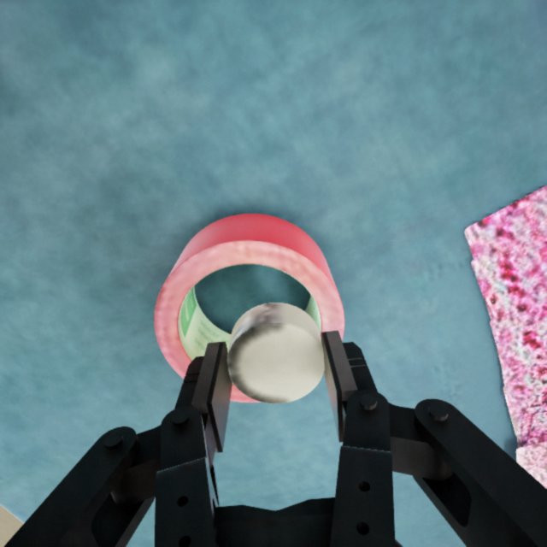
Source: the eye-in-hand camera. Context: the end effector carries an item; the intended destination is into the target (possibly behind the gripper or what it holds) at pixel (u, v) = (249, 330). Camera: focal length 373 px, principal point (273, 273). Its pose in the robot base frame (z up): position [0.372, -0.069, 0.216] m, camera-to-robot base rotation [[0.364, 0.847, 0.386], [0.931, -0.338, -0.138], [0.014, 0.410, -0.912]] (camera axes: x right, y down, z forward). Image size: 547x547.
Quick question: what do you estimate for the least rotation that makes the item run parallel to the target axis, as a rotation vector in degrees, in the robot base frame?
[0, 1, 0]
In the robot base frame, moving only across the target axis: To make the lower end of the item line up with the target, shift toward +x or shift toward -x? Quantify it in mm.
4.6 mm +x
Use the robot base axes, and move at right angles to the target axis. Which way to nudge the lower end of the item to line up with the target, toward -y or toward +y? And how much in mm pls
15.7 mm -y
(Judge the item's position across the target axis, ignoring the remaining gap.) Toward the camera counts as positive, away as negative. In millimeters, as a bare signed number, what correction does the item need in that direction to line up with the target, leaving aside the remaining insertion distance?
-10.5
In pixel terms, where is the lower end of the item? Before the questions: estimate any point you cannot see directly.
(275, 341)
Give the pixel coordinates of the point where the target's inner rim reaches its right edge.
(321, 331)
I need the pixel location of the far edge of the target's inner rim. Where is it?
(249, 387)
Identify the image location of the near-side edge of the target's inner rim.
(250, 263)
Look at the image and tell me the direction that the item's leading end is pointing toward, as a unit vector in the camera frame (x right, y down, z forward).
[-0.01, -0.39, 0.92]
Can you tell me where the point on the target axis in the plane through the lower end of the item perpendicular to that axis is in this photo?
(247, 359)
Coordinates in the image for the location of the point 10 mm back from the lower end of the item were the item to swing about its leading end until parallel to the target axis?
(275, 354)
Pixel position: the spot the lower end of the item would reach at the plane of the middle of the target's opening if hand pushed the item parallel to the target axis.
(274, 313)
